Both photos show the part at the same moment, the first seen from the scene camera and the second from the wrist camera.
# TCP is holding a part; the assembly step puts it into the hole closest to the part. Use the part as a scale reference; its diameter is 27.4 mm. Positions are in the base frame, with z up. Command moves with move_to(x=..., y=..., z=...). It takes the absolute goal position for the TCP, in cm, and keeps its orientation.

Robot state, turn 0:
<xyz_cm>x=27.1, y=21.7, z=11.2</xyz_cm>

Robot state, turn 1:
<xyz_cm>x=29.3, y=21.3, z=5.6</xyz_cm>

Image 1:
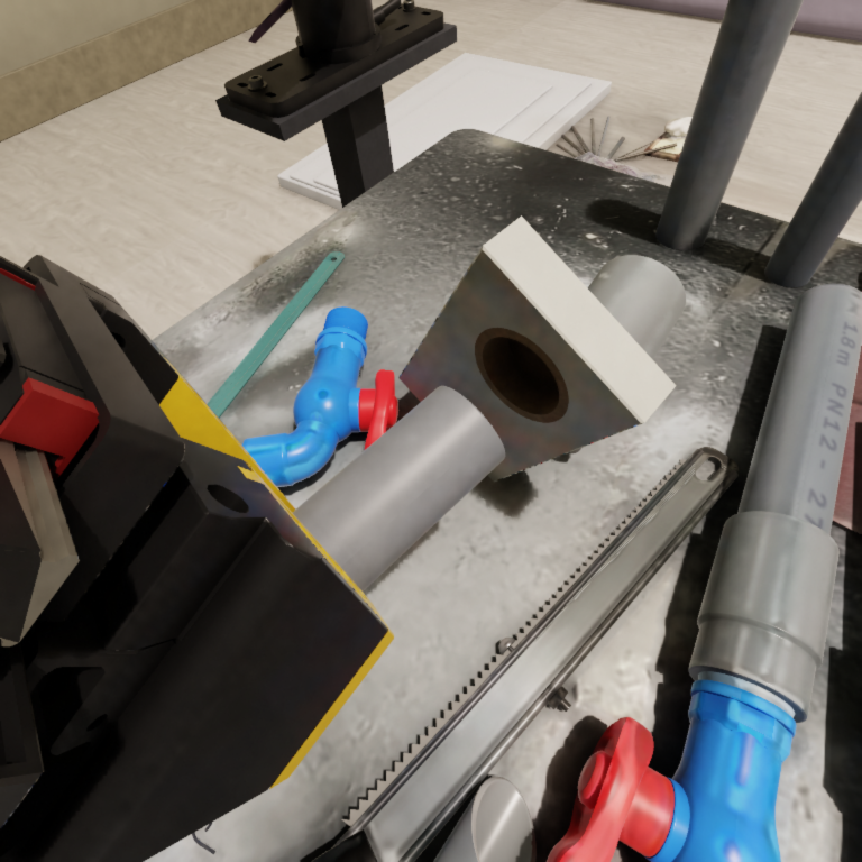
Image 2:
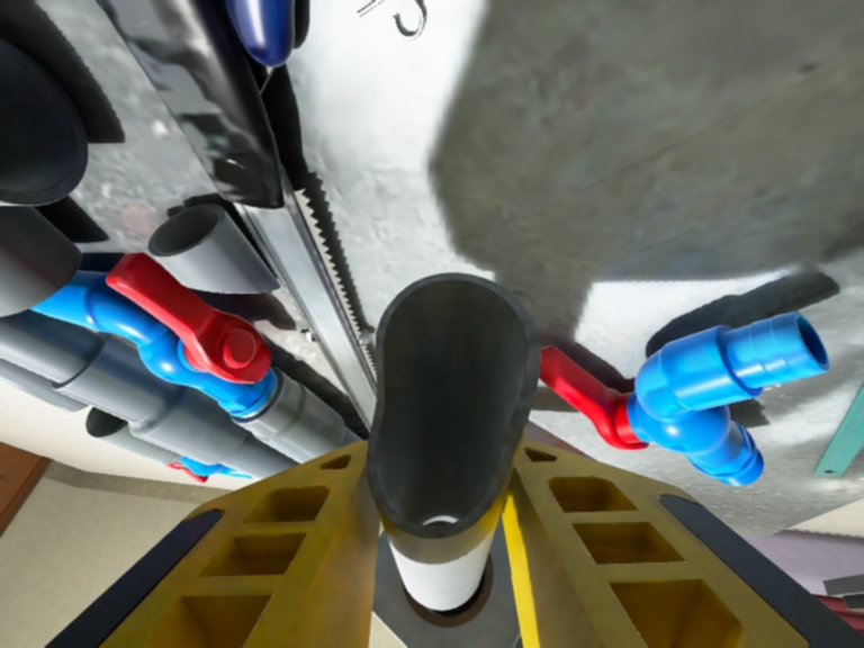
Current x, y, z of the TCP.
x=29.3, y=21.3, z=5.6
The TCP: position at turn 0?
x=27.1, y=21.7, z=11.2
